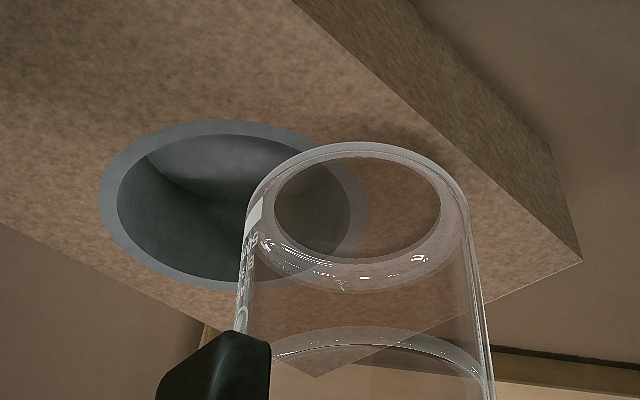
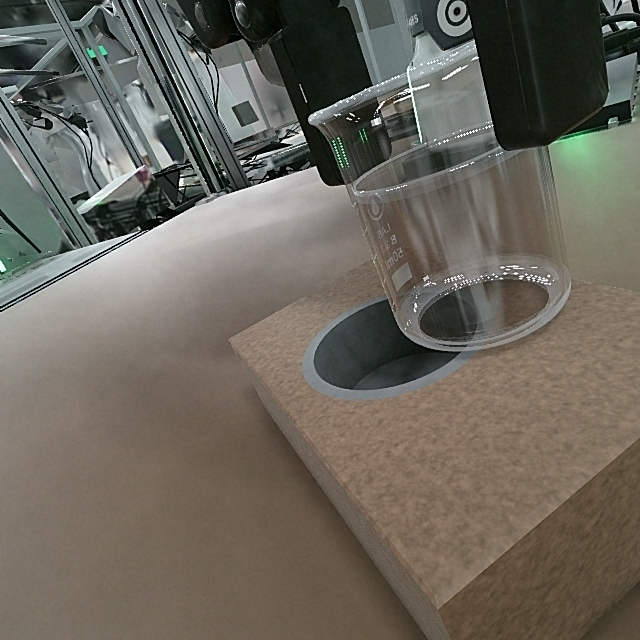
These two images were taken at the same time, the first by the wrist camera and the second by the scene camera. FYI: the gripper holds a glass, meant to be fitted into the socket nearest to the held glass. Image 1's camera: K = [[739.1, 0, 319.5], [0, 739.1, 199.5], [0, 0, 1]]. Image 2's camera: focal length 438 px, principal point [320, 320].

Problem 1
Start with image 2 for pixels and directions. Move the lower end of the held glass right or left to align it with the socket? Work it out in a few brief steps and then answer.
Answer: Leading end at [480, 310], socket at [390, 335]
Gap along the axis ≈ 0.8 mm
Pushed straight in, it lands at [481, 313]
Its miss has a component of 93.3 px right
Scale that way ≈ 3.75 px/mm
Offset = 93.3 / 3.75 = 24.9 mm
Answer: left
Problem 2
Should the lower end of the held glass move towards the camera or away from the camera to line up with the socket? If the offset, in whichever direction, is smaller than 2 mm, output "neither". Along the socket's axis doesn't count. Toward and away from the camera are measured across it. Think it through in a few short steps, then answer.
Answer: Image 2: leading end at [480, 310], socket at [390, 335]
Image 1: leading end at [357, 208], socket at [234, 217]
Let g be the gap along the axis, d the offset away from image 2's camera, and s the offset to the right in image 2
s ≈ 24.9 mm
In image 2 it looks -1.5 mm out along the axis: 0.87 g + 0.5 d - 0.06 s = -1.5
In image 1 it looks -3.7 mm out along the axis: 0.78 g - 0.59 d - 0.21 s = -3.7
Solving: g = 0.8 mm, d = -1.5 mm
Answer: neither
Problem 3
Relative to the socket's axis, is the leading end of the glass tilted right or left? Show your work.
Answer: Leading end at [480, 310]
50 mm back along its center line: [427, 119]
If it were straight, that would be at [433, 116]
The difference has a component of 6.5 px left
At about 4.87 px/mm, that's 6.5 / 4.87 = 1.3 mm
Its back end leans asin(1.3 / 50) = 1° that way, so its leading end points right
Answer: right
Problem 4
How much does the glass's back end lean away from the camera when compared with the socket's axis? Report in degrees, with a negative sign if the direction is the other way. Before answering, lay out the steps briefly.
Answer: If it were straight, the glass would be seen about 60° from end-on
It's seen about 61° from end-on
Its back end leans 61 - 60 = 1° away from the camera, so its leading end points towards the camera
Answer: 1
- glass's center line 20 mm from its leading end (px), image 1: [358, 292]
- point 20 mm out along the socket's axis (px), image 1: [227, 300]
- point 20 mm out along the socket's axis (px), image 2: [368, 273]
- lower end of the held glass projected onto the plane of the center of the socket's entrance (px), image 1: [357, 205]
